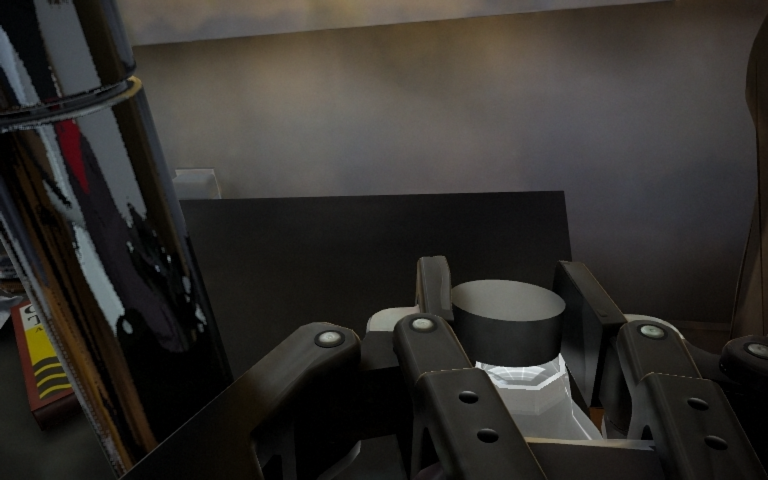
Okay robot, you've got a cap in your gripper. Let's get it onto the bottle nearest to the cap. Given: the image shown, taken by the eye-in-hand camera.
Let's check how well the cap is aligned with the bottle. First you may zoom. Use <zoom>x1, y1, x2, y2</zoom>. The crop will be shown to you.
<zoom>400, 240, 620, 460</zoom>
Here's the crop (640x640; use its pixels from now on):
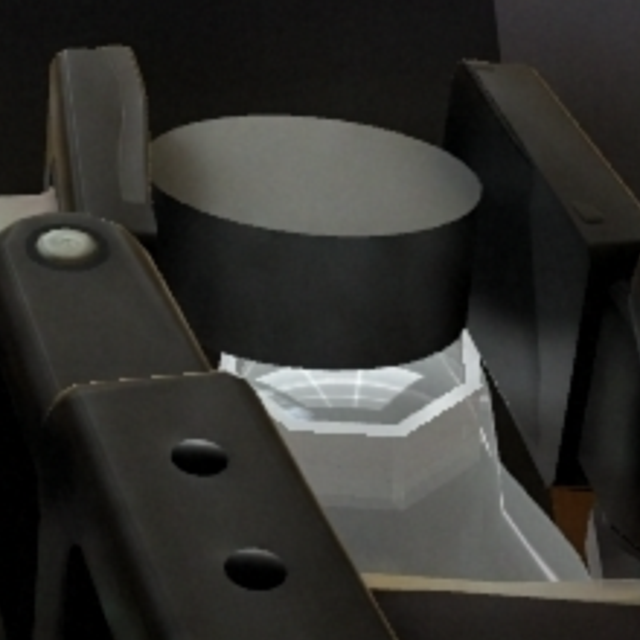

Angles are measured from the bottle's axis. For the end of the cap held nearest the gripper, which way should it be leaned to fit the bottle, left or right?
left

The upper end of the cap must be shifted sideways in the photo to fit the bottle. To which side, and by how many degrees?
Left, 6°

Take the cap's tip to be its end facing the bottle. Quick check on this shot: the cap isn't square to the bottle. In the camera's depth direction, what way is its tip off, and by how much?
Toward the camera, 15°
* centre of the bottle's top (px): (349, 345)
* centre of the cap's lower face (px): (298, 294)
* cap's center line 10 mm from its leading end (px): (306, 191)
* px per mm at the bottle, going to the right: 11.2
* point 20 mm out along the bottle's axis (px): (345, 166)
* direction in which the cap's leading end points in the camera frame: [-0.02, 0.96, 0.27]
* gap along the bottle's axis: 0.61 cm
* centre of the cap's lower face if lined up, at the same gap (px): (348, 293)
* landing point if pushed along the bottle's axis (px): (300, 346)
